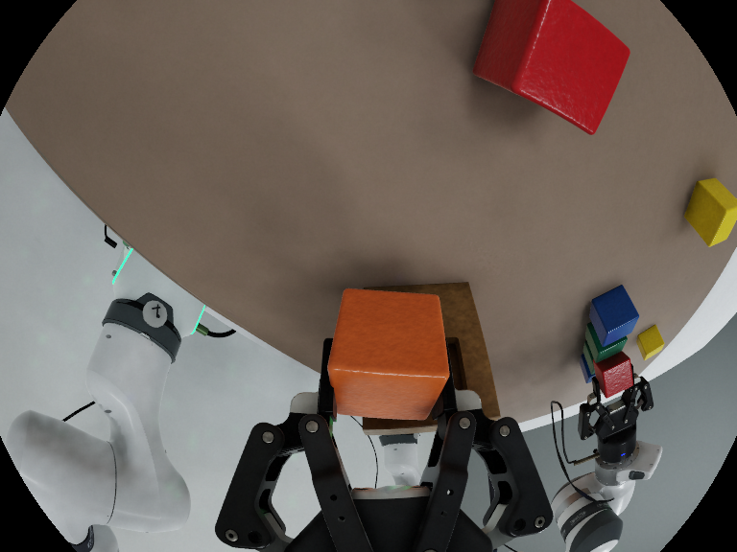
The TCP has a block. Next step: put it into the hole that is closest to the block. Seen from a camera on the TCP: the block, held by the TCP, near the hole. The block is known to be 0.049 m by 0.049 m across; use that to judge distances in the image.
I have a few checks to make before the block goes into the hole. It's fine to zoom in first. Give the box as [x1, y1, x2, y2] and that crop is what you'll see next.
[280, 220, 580, 520]
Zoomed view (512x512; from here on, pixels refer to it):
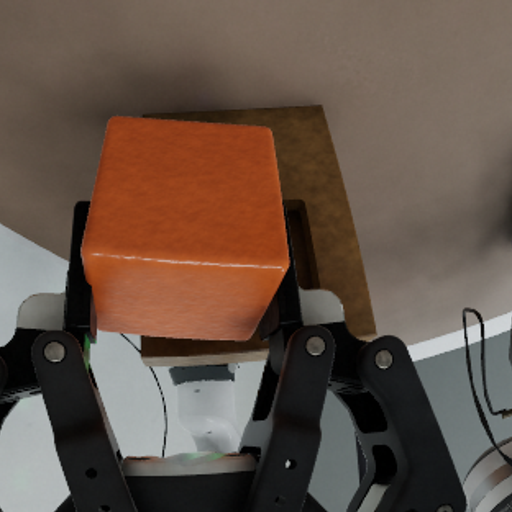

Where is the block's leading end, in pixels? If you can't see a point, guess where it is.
[176, 273]

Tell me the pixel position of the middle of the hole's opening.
[253, 257]

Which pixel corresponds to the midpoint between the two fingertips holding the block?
[178, 206]

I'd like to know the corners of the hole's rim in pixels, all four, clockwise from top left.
[187, 206], [304, 198], [324, 310], [193, 321]

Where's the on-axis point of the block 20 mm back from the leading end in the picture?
[181, 242]

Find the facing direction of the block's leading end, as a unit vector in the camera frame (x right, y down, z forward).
[-0.03, 0.77, 0.63]

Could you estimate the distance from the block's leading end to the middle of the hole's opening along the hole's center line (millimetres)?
27.1

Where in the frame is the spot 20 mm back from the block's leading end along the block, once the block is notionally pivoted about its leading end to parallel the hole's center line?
[175, 251]

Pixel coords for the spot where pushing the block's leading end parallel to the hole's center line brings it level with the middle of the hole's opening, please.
[178, 296]

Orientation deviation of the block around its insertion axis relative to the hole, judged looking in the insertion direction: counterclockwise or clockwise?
clockwise

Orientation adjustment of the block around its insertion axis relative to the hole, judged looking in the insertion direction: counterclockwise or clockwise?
counterclockwise

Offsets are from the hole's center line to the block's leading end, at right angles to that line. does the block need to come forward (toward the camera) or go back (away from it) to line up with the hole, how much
back, 21.2 mm

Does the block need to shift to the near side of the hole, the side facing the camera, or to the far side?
far

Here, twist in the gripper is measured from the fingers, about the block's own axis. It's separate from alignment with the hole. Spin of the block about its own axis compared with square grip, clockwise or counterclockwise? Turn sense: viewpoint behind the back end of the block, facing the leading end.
clockwise

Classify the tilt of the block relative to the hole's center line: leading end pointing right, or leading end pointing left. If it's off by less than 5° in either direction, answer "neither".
neither

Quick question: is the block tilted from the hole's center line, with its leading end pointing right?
no

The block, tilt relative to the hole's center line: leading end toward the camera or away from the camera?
toward

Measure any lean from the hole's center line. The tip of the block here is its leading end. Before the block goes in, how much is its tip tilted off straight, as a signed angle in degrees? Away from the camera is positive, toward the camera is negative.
-10°
